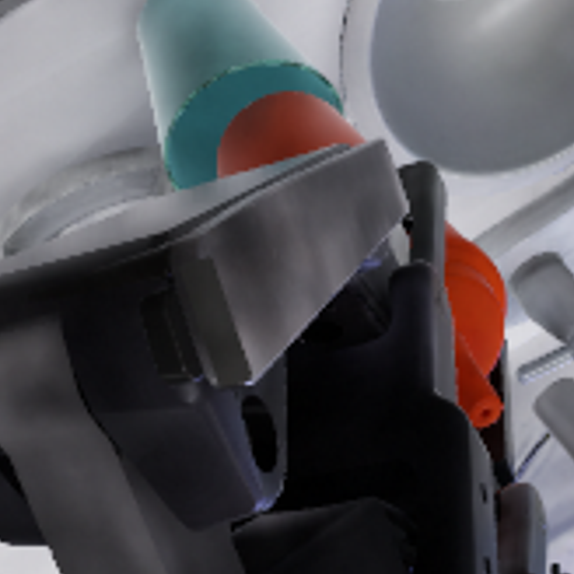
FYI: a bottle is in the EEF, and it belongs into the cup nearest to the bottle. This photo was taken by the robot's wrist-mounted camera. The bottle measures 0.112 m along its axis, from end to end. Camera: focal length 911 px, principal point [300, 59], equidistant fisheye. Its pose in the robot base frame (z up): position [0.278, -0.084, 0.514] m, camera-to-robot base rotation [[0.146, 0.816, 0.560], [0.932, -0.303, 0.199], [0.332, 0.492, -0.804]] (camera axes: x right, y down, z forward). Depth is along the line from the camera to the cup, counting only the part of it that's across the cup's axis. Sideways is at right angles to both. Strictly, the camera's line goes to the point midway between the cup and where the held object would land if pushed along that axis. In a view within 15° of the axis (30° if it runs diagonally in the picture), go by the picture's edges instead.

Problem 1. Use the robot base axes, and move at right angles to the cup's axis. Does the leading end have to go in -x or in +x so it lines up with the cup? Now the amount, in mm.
-x, 1.2 mm

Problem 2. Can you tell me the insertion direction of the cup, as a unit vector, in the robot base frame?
[0.00, 0.00, -1.00]

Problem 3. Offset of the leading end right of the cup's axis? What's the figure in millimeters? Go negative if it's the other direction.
4.4

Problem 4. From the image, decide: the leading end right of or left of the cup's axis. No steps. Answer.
Right

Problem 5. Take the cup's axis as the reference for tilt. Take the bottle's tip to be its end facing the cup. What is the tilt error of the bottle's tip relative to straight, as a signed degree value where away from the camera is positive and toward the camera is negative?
+15.4°

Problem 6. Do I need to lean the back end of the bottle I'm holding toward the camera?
No.

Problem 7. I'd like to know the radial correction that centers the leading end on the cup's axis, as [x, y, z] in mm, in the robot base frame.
[-1.2, -4.7, 0.0]

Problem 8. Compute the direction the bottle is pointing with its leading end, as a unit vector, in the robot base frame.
[0.27, 0.00, -0.96]
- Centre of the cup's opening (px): [257, 142]
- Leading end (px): [283, 156]
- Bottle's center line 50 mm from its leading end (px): [348, 241]
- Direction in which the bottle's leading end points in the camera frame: [-0.28, -0.25, 0.93]
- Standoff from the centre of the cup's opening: 7.0 mm
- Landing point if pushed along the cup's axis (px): [275, 140]
